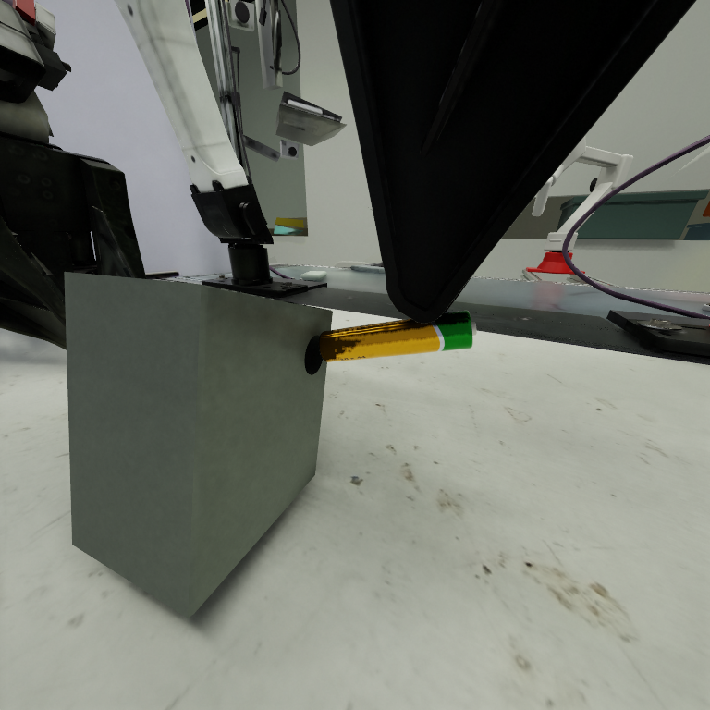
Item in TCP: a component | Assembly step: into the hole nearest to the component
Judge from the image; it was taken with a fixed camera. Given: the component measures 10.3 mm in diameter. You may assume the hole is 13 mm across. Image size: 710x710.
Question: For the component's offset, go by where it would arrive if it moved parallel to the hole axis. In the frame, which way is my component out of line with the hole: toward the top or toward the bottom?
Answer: top

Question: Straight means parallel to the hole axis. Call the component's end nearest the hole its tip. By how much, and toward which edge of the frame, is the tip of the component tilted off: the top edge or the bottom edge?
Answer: 14° toward the bottom edge

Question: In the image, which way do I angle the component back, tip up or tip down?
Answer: Tip up

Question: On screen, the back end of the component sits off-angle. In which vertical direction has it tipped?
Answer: Up

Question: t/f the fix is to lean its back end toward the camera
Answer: false
